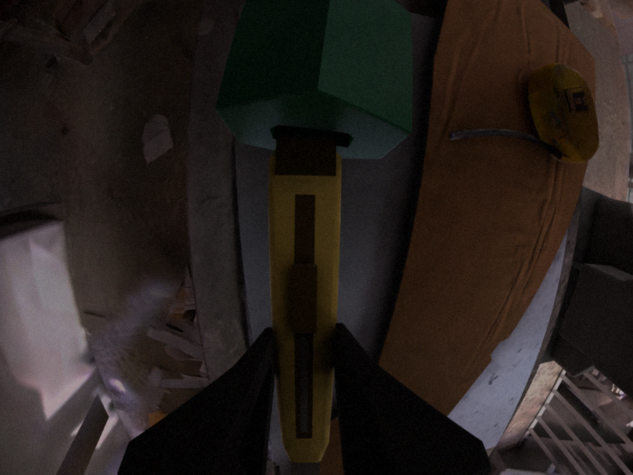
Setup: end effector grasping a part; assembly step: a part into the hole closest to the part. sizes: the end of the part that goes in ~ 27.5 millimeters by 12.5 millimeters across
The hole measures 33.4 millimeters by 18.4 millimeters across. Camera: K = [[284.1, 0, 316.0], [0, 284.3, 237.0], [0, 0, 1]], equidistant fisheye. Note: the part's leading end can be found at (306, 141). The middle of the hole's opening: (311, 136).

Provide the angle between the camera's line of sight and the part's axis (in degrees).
73°
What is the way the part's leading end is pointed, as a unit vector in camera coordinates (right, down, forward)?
[0.01, -1.00, -0.04]
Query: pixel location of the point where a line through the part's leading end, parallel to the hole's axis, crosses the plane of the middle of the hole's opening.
(307, 132)
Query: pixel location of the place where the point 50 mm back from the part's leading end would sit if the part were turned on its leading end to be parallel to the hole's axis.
(291, 270)
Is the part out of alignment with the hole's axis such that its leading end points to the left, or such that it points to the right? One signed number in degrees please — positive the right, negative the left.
-6
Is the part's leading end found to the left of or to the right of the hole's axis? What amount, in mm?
Left, 2 mm
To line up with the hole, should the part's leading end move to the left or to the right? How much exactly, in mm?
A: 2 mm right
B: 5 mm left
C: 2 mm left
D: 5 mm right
A
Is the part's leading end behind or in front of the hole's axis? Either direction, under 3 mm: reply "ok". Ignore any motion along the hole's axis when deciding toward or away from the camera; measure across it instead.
In front
